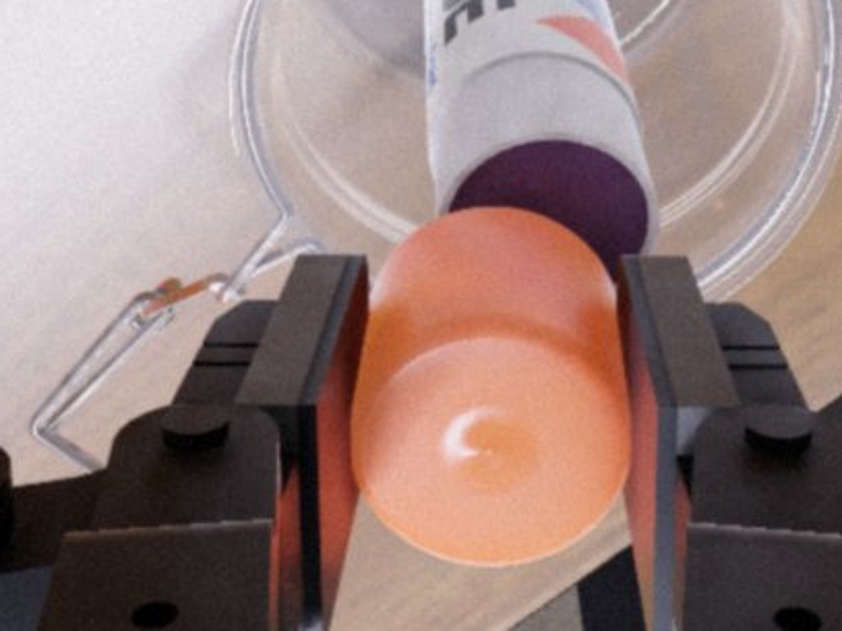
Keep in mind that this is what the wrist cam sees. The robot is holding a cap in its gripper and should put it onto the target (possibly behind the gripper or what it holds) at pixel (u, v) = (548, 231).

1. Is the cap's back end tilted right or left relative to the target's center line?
Left
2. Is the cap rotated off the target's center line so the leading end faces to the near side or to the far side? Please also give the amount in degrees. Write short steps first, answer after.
If it were straight, the cap would be seen about 36° from end-on
It's seen about 29° from end-on
Its back end leans 36 - 29 = 7° to the near side, so its leading end points to the far side
Final answer: 7 deg to the far side
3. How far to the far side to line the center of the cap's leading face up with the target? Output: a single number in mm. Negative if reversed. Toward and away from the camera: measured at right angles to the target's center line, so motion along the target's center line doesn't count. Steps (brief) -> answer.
Leading end at [493, 320], target at [548, 231]
Gap along the axis ≈ 7.1 mm
Pushed straight on, it lands at [490, 283]
Its miss has a component of 44.8 px to the far side
Scale that way ≈ 7.5 px/mm
Offset = 44.8 / 7.5 = 6.0 mm
Final answer: -6.0
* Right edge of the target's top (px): [660, 218]
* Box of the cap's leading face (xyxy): [369, 206, 618, 429]
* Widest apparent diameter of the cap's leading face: 250 px
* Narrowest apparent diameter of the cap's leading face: 223 px
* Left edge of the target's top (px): [436, 244]
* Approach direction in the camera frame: [-0.05, -0.42, 0.91]
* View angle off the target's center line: 33 deg
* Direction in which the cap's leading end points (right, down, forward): [0.01, -0.30, 0.96]
